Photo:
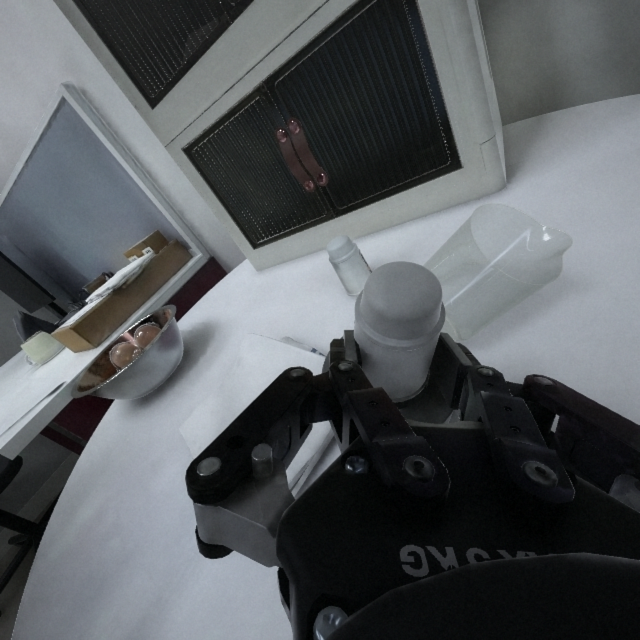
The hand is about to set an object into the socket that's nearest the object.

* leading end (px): (388, 365)
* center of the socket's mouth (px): (387, 373)
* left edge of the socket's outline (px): (348, 370)
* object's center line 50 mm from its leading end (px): (399, 314)
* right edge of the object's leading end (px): (428, 369)
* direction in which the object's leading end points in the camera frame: [0.09, 0.57, 0.82]
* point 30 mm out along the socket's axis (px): (388, 342)
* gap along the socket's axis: 6.2 mm
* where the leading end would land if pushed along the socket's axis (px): (388, 371)
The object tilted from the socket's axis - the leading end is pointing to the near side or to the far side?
far side
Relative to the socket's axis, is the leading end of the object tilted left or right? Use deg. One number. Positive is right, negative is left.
-4
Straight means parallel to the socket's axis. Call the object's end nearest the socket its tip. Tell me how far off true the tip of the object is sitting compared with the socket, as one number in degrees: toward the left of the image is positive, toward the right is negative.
4°
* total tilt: 6°
